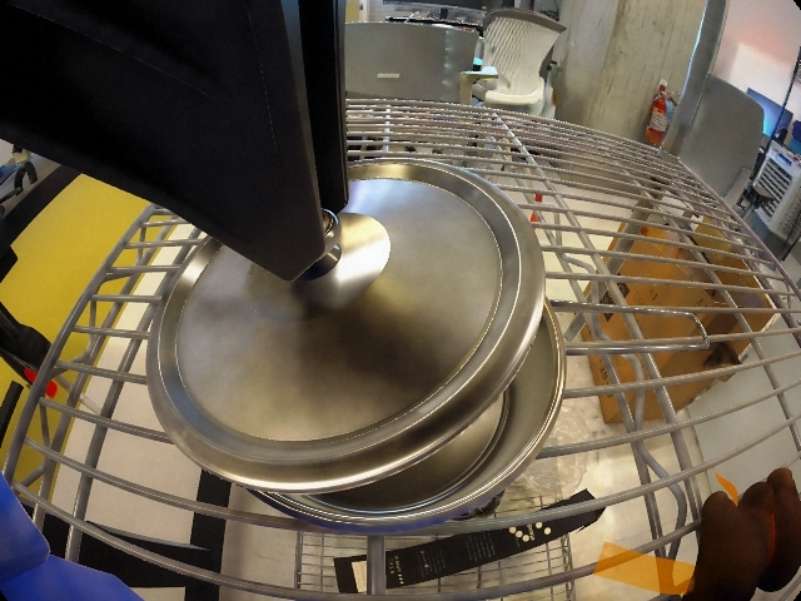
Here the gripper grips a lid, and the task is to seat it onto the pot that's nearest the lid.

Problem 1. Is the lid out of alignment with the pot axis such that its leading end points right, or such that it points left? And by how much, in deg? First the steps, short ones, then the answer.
Leading end at (320, 273)
10 mm back along its center line: (304, 241)
If it were straight, that would be at (315, 239)
The difference has a component of 10.6 px left
At about 4.57 px/mm, that's 10.6 / 4.57 = 2.3 mm
Its back end leans asin(2.3 / 10) = 13° that way, so its leading end points right
Answer: 13 degrees right

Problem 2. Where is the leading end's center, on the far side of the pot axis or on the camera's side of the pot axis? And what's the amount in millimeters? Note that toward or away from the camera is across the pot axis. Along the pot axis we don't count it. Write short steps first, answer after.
Leading end at (320, 273), pot at (374, 315)
Gap along the axis ≈ 9.9 mm
Pushed straight on, it lands at (324, 301)
Its miss has a component of 19.0 px away from the camera
Scale that way ≈ 3.02 px/mm
Offset = 19.0 / 3.02 = 6.3 mm
Answer: 6.3 mm to the far side

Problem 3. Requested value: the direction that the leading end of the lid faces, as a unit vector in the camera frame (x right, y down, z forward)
[0.18, 0.64, 0.75]

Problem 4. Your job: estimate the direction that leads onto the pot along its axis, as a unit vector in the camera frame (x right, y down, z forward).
[-0.05, 0.67, 0.74]

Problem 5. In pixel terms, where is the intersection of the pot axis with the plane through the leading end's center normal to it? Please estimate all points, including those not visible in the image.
(374, 287)

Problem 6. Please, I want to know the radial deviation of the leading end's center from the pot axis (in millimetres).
13.6
